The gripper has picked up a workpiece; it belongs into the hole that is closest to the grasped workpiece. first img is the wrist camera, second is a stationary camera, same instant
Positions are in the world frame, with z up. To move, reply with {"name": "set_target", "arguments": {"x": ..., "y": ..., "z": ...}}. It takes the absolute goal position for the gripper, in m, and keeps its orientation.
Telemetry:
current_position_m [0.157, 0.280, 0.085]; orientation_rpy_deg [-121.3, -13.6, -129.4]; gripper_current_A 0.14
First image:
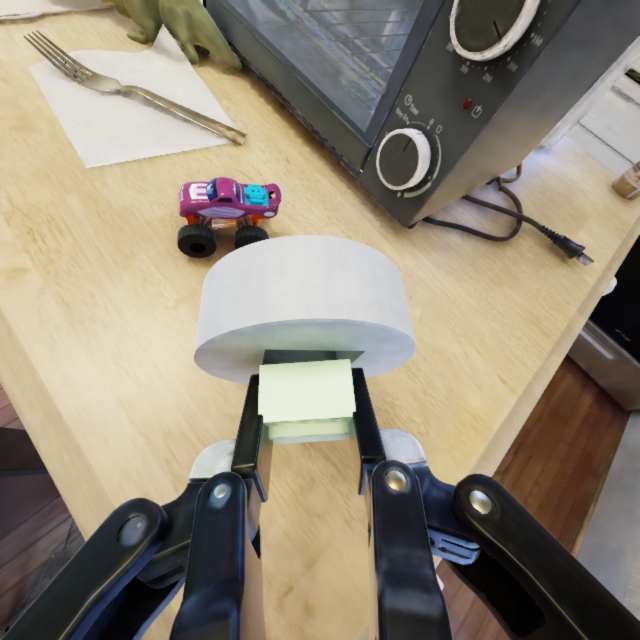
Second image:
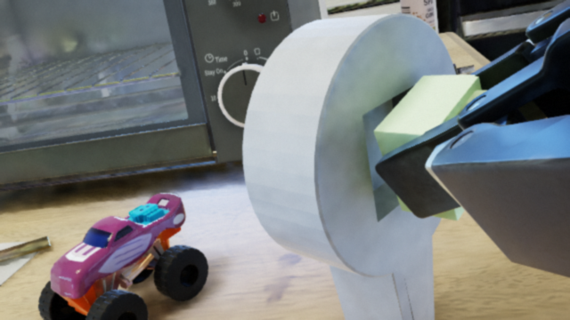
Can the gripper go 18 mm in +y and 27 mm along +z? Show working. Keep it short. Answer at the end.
Now at [0.157, 0.280, 0.085]
Move by [0.000, 0.018, 0.027]
x: 0.157 + 0.000 = 0.157
y: 0.280 + 0.018 = 0.298
z: 0.085 + 0.027 = 0.112
So: {"name": "set_target", "arguments": {"x": 0.157, "y": 0.298, "z": 0.112}}
